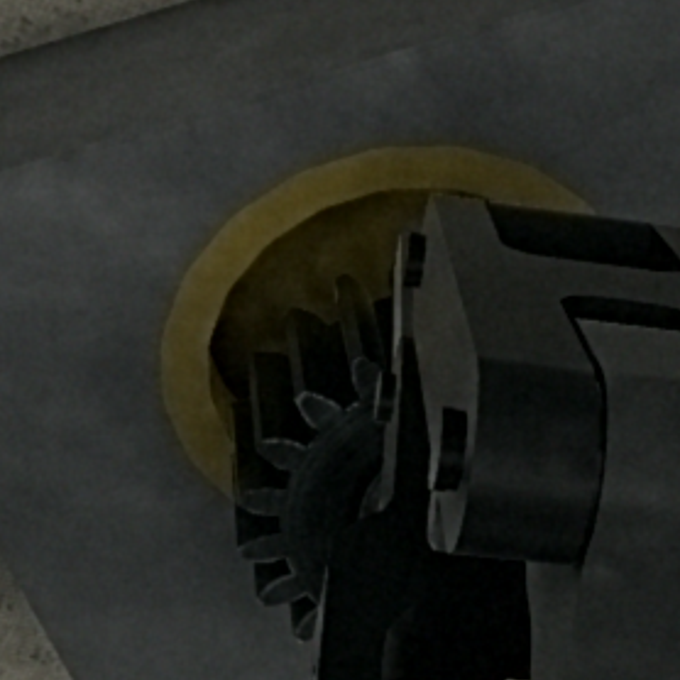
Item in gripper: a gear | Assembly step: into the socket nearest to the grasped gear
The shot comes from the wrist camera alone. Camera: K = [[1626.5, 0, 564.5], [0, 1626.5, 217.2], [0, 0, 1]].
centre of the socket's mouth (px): (407, 357)
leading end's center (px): (424, 421)
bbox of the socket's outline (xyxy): [208, 187, 596, 509]
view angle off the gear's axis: 35°
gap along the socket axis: 3.3 mm
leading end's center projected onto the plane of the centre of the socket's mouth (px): (420, 406)

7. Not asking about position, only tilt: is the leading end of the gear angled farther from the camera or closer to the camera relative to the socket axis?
farther

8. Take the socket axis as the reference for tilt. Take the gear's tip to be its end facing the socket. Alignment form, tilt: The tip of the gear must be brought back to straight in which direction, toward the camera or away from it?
The tip must be brought back 4° toward the camera.

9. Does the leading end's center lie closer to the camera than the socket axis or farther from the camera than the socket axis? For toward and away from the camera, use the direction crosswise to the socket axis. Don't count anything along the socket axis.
farther

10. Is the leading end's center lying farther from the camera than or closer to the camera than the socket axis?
farther
